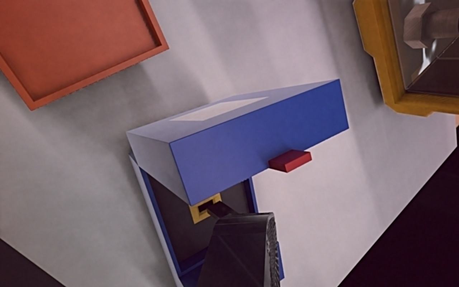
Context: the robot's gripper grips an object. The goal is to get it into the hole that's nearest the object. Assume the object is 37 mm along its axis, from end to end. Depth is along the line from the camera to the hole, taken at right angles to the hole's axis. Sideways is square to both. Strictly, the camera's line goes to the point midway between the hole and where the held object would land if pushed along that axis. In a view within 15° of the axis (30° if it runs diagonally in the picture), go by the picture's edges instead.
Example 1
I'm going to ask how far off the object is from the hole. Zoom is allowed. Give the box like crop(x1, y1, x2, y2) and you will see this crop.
crop(160, 160, 260, 260)
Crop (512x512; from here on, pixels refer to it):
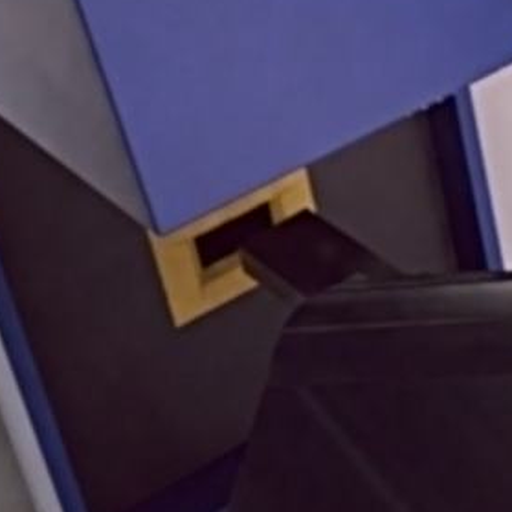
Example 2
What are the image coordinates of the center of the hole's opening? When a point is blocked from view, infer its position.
(239, 239)
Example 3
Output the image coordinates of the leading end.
(275, 239)
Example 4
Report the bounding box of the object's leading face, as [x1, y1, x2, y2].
[236, 206, 312, 272]
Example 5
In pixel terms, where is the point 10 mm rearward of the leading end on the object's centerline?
(316, 267)
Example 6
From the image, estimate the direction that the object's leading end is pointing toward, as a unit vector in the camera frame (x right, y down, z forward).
[-0.58, -0.19, 0.79]
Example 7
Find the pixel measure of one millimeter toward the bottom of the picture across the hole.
6.9
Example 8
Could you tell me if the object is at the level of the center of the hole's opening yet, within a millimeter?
no
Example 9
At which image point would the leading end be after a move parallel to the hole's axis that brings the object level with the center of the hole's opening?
(217, 187)
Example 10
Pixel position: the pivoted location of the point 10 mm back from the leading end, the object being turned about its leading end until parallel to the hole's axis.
(310, 271)
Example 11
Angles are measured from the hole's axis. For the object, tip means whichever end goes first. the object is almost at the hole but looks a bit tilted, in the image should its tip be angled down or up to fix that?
its tip should be angled up.
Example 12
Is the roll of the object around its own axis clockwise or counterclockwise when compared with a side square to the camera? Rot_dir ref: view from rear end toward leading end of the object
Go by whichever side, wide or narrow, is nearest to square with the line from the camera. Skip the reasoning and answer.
clockwise
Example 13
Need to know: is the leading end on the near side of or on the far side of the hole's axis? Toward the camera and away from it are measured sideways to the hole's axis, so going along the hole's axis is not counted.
near side
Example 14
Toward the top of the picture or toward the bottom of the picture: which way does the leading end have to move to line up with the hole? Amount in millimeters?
3 mm down
